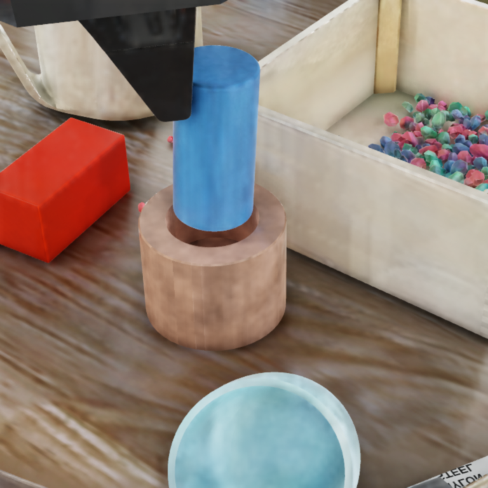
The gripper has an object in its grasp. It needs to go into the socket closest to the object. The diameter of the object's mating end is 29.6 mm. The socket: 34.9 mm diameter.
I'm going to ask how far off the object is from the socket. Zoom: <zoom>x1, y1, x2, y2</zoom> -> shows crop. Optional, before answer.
<zoom>80, 30, 340, 290</zoom>
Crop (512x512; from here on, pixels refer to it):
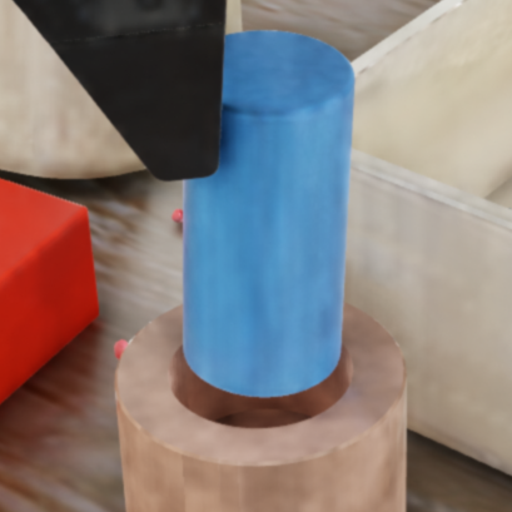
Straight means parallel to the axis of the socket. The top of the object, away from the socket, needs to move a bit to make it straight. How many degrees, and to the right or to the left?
4° to the left
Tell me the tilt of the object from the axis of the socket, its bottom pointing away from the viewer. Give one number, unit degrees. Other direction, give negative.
0
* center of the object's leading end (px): (261, 351)
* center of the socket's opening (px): (260, 370)
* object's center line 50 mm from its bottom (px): (269, 119)
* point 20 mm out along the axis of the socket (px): (256, 283)
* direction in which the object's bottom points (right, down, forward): [-0.04, 0.79, 0.61]
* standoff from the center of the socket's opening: 4 mm
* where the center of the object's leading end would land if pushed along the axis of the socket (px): (262, 369)
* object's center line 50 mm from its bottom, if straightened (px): (252, 121)
